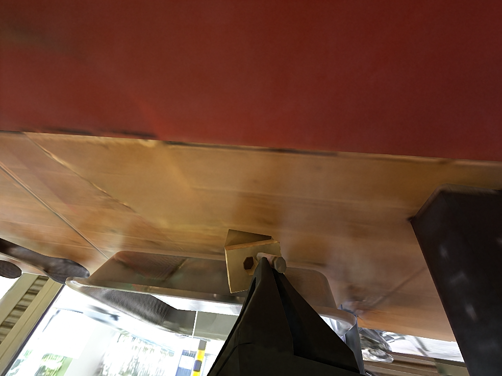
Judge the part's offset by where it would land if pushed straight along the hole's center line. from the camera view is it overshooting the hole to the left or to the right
to the right
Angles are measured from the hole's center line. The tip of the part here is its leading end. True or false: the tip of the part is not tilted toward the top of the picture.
True
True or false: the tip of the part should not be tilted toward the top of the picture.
False
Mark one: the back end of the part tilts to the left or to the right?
right
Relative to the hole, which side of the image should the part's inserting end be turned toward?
Right
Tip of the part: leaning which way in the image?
Left
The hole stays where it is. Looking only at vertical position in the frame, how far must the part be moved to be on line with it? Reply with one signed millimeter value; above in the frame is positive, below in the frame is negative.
-7 mm
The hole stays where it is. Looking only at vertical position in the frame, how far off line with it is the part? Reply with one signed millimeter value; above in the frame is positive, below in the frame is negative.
+7 mm
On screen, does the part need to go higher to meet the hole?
No
